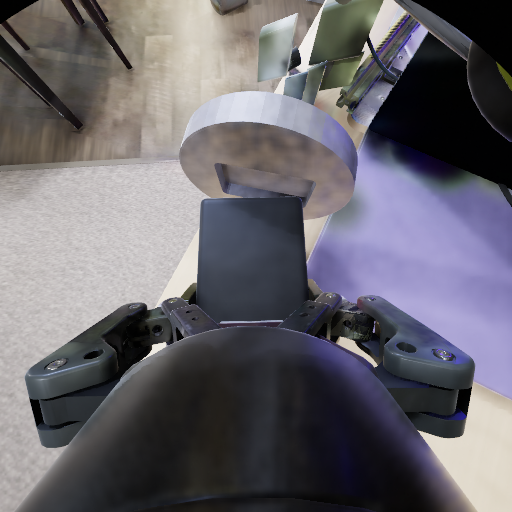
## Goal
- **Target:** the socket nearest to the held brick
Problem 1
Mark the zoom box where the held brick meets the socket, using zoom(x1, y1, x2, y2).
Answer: zoom(100, 40, 370, 310)
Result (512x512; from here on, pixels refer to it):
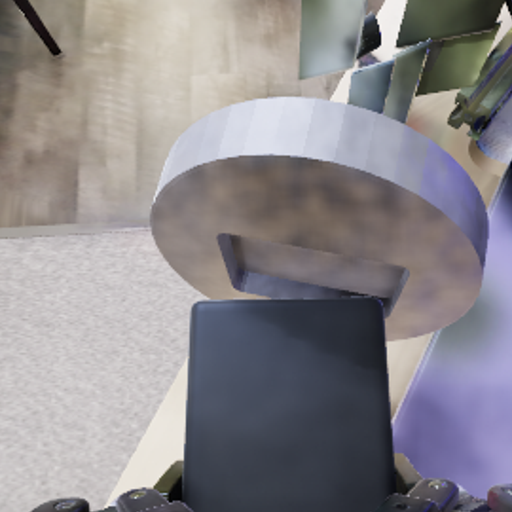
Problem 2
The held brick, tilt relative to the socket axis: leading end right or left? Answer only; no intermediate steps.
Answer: left
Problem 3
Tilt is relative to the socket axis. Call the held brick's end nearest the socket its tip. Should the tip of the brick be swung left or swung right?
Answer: It should be swung right.
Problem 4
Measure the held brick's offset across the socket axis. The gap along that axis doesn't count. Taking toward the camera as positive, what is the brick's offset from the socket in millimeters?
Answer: -3.0 mm
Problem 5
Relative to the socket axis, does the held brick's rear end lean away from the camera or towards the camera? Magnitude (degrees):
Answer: towards, 4°
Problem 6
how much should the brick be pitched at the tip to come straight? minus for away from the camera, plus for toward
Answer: +4°
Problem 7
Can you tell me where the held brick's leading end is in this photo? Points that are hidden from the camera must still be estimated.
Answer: (288, 320)
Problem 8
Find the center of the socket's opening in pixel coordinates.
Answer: (311, 280)
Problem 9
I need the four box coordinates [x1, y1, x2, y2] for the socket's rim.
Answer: [214, 231, 413, 320]
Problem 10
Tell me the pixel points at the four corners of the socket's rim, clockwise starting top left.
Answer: (214, 231), (413, 268), (387, 320), (233, 290)
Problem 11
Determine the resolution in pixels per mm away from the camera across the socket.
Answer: 1.1
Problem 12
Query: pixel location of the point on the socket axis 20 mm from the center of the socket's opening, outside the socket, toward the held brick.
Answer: (301, 323)
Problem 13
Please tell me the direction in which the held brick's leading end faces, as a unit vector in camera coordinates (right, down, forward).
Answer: [-0.02, -0.97, 0.23]
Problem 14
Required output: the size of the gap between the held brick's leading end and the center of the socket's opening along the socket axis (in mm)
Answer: 18.8 mm
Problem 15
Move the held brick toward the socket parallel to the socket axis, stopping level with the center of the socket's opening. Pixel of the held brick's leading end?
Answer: (297, 280)
